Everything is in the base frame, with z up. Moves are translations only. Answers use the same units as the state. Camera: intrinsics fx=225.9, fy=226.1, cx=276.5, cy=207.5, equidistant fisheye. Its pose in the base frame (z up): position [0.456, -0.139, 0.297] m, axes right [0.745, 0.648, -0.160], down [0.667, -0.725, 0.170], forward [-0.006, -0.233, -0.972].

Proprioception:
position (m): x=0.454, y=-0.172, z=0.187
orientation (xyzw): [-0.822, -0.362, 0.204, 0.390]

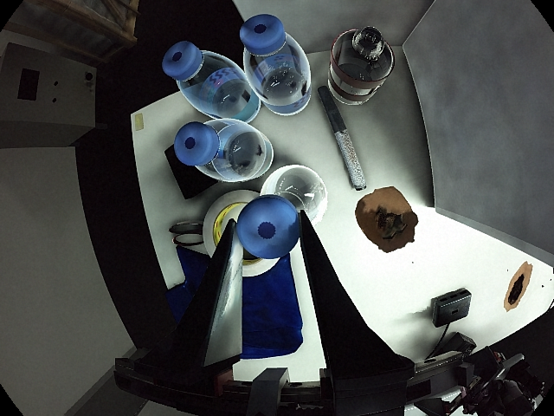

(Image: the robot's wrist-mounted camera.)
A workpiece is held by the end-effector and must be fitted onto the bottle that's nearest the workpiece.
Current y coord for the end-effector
-0.172 m
